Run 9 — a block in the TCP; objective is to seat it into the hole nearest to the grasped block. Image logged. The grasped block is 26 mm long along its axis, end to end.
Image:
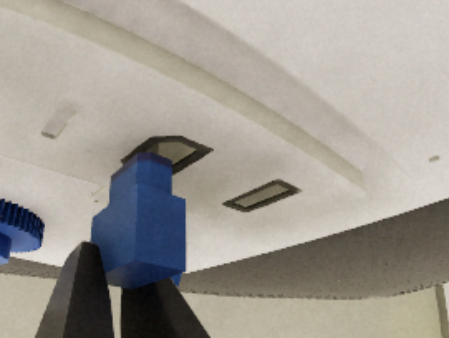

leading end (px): [137, 170]
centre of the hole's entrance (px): [161, 159]
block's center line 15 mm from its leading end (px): [135, 228]
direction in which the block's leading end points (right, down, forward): [0.03, -0.91, 0.40]
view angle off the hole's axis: 60 degrees
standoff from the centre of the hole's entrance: 5 mm
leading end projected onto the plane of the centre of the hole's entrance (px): [139, 152]
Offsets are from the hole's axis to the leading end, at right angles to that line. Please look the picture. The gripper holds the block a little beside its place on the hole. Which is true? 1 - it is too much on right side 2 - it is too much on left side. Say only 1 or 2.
2
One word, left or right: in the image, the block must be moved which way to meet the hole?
right
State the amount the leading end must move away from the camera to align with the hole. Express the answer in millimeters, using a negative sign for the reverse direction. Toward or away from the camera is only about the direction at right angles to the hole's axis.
+3
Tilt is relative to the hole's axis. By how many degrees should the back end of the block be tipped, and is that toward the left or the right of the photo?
2°, toward the left.
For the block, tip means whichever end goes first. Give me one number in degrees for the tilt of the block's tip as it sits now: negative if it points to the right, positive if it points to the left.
+2°
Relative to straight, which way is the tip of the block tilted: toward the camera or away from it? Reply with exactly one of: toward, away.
away
